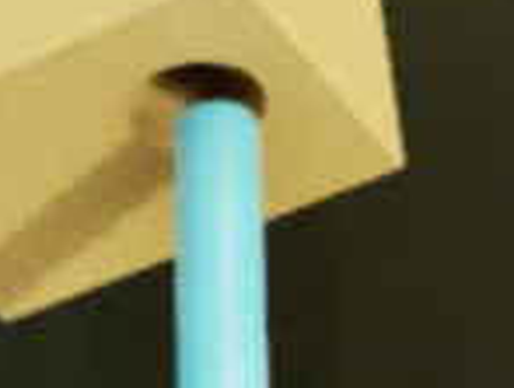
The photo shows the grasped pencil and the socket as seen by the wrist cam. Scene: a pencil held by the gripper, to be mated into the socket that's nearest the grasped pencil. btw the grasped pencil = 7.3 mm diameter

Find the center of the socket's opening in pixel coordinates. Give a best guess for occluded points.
(194, 108)
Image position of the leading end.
(216, 119)
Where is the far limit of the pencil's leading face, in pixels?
(219, 144)
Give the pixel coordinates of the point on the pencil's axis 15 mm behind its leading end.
(220, 273)
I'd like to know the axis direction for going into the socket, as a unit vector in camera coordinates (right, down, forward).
[-0.09, -0.93, 0.36]
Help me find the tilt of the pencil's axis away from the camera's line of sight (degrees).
55
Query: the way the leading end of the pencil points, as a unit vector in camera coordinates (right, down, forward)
[-0.02, -0.94, 0.34]
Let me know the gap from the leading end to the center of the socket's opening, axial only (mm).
1
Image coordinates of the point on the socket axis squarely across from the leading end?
(196, 122)
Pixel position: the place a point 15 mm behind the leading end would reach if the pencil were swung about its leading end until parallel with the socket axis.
(233, 270)
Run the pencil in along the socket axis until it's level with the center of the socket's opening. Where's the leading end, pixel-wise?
(215, 106)
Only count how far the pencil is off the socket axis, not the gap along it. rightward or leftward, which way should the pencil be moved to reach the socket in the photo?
leftward
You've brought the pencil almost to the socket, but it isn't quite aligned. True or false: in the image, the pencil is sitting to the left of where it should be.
False
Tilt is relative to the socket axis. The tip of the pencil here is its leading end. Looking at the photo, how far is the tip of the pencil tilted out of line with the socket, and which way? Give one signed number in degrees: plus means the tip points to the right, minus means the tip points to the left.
4°
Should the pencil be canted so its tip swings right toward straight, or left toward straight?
Left
